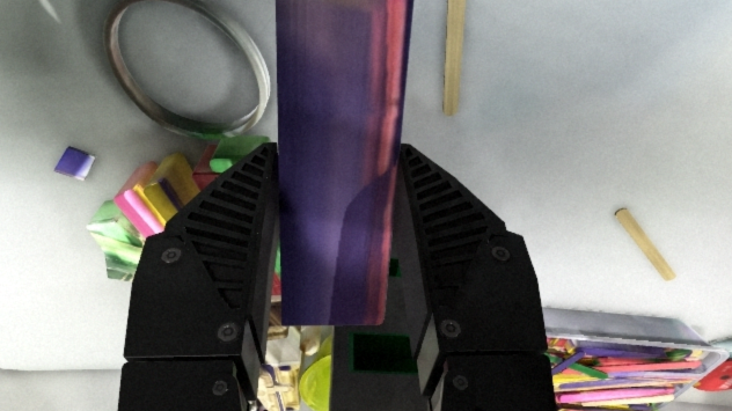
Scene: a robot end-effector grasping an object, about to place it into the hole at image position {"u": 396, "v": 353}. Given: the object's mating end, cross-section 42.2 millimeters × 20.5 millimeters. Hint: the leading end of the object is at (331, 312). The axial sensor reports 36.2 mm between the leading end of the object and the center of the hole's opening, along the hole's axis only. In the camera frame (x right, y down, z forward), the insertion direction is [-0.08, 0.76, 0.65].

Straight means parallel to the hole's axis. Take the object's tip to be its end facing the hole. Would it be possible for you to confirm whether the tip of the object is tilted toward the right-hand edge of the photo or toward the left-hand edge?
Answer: It is tilted toward the right-hand edge.
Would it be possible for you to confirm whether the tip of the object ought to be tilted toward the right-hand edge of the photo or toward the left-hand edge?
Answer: It ought to be tilted toward the left-hand edge.
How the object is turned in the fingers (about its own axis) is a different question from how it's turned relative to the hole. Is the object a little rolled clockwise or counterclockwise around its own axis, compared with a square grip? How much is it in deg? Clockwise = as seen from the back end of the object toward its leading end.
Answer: 3 degrees counterclockwise
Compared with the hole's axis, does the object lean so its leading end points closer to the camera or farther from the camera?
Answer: closer
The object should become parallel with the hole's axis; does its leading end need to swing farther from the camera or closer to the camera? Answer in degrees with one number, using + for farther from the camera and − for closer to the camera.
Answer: 7
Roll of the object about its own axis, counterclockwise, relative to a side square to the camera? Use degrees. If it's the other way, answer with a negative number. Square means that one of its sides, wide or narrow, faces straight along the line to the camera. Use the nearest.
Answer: 5
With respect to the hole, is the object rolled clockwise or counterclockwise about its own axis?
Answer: counterclockwise
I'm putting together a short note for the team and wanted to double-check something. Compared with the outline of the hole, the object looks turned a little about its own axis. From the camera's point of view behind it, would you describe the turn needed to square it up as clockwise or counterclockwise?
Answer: Clockwise
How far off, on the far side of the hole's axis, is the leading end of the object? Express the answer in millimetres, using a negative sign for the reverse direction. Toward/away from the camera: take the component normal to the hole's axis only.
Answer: -11.5
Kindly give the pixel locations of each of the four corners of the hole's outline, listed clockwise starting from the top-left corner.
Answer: (353, 333), (435, 337), (442, 373), (353, 369)
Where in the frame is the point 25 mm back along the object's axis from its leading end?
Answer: (333, 265)
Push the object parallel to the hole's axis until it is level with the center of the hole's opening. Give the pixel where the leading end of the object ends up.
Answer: (328, 361)
